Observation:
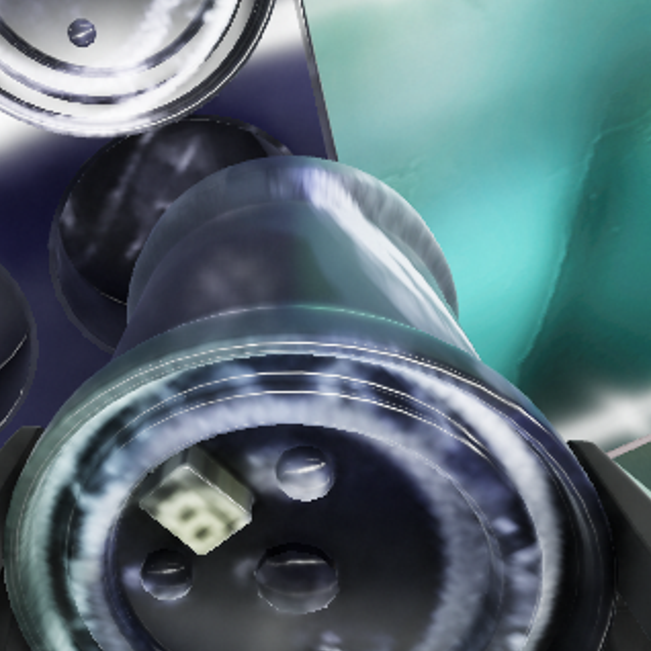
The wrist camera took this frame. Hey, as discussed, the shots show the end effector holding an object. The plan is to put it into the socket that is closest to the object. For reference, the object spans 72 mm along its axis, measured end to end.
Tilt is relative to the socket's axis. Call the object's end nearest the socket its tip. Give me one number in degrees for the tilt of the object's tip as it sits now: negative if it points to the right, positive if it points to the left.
-19°
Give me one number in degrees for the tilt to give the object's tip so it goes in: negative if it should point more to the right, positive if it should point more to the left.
+19°
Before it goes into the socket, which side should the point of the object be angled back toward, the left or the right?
It should be angled back toward the left.
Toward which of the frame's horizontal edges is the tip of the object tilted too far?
Toward the top edge
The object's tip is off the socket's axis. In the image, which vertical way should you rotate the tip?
Down
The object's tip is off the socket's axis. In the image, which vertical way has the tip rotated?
Up
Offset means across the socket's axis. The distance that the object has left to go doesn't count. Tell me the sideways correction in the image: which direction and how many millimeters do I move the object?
Left, 15 mm
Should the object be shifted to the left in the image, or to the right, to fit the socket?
It should be shifted to the left.
